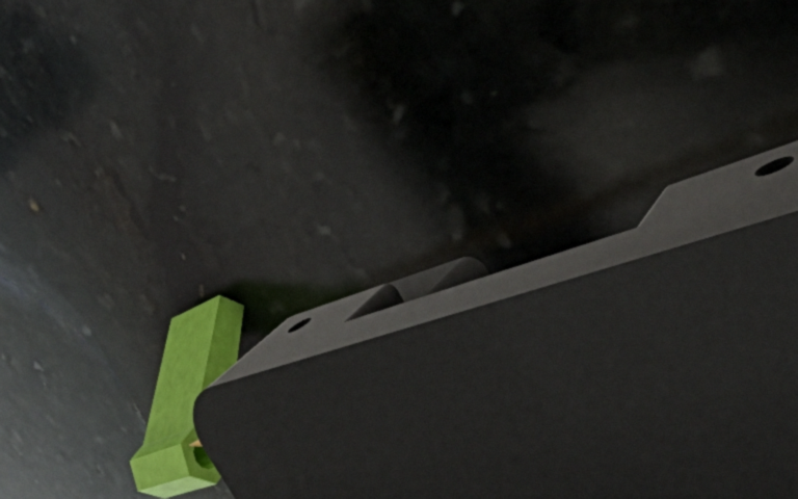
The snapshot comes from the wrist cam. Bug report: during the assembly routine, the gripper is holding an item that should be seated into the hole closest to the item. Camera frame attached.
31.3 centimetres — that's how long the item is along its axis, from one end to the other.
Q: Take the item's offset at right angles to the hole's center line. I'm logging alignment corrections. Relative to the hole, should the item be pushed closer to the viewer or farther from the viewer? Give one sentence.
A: It should be pushed farther from the viewer.
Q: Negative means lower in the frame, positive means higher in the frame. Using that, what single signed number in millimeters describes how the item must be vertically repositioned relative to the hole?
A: -3 mm
